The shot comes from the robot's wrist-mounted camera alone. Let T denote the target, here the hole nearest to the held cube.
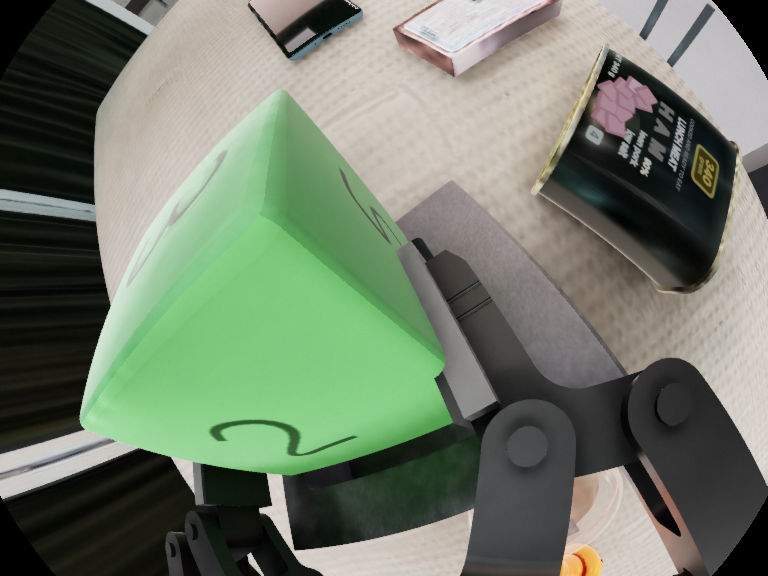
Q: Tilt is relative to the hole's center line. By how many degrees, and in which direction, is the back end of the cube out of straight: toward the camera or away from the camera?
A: 5°, toward the camera
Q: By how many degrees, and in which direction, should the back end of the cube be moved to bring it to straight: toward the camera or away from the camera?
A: 5°, away from the camera
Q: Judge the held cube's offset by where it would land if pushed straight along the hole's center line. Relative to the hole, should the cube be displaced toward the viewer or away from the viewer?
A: Toward the viewer
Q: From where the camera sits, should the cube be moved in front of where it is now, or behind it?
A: in front
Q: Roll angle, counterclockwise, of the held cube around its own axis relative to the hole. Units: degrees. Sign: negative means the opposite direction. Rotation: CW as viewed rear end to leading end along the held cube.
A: -1
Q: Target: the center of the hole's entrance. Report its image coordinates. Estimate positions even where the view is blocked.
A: [365, 359]
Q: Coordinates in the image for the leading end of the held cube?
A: [348, 350]
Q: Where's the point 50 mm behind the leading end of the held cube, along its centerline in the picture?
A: [223, 275]
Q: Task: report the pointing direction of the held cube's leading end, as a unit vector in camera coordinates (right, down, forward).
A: [0.51, 0.48, 0.71]
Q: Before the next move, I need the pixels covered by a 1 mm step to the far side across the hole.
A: 2.1
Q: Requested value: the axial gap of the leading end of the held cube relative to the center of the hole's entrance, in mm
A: 4.9 mm
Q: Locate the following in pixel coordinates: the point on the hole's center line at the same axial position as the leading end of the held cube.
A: [356, 354]
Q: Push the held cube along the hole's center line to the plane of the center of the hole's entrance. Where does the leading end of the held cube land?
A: [357, 355]
